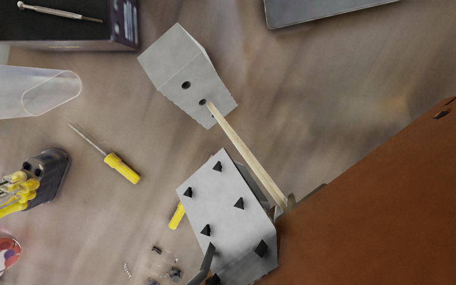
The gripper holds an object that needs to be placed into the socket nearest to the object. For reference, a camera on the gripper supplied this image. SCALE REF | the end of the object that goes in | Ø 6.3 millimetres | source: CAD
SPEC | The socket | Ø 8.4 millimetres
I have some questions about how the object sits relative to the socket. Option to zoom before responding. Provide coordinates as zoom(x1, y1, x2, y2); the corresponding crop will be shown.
zoom(160, 50, 260, 150)
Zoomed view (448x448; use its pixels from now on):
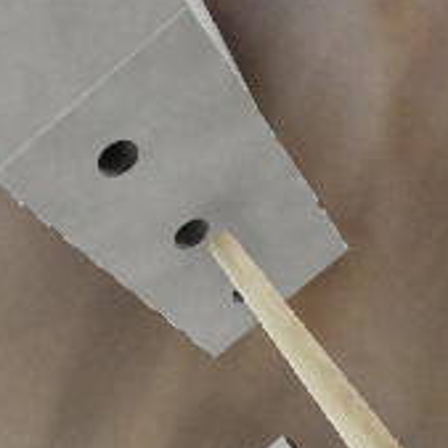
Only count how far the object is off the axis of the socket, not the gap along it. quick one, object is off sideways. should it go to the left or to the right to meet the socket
to the left
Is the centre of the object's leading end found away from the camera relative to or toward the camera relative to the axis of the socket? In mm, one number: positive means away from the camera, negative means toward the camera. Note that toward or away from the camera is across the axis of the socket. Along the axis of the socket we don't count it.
-2.4
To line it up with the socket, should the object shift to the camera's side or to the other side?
the other side
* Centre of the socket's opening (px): [191, 233]
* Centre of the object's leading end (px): [216, 237]
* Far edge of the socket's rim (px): [198, 243]
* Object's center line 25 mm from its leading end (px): [280, 321]
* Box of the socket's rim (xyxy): [174, 218, 208, 248]
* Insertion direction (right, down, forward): [-0.54, -0.73, 0.41]
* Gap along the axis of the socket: 6.4 mm
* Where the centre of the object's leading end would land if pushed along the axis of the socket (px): [201, 217]
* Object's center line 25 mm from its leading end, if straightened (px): [280, 321]
